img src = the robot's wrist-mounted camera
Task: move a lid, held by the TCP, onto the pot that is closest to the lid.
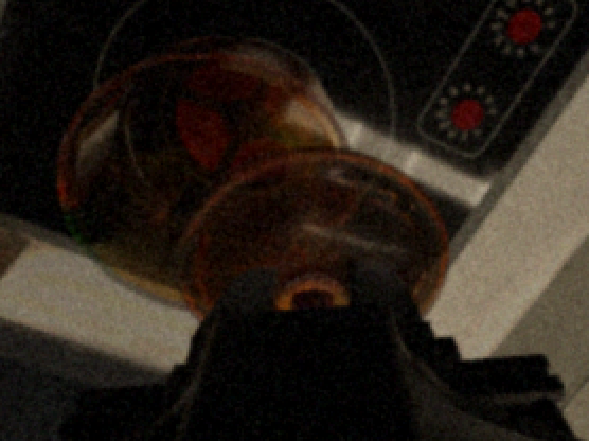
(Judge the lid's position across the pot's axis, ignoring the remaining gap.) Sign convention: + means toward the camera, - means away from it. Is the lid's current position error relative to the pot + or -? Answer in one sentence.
The error is -.
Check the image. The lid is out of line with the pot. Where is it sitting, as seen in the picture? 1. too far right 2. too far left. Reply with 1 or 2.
1
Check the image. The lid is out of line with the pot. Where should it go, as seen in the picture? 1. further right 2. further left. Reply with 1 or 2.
2
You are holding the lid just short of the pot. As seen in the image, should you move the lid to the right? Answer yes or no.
No
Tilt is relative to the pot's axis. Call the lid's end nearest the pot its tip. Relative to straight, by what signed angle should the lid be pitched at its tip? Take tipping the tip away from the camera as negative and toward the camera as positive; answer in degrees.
-3°
